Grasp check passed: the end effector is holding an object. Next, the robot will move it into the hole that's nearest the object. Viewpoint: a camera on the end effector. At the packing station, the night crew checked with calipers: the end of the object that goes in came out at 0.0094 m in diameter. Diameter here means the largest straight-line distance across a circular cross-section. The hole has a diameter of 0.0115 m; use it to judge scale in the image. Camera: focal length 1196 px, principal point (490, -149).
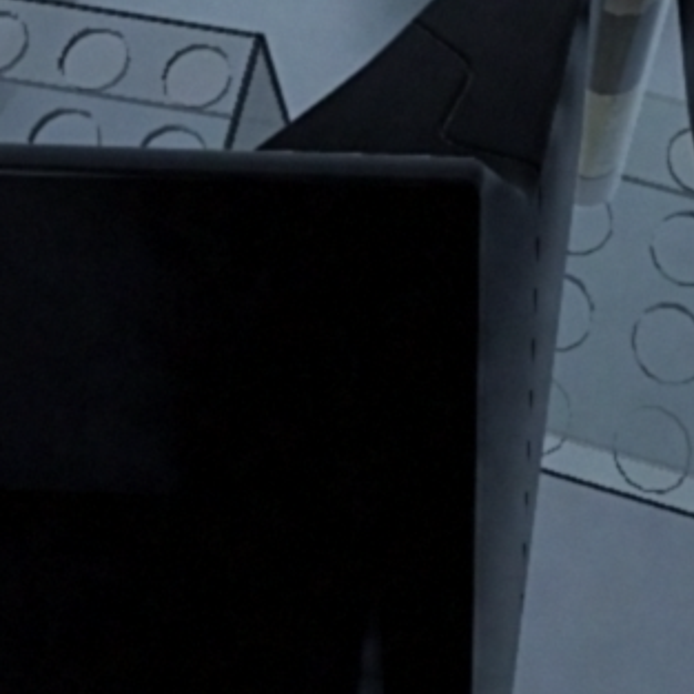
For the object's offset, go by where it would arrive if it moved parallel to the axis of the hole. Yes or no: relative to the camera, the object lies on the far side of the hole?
No
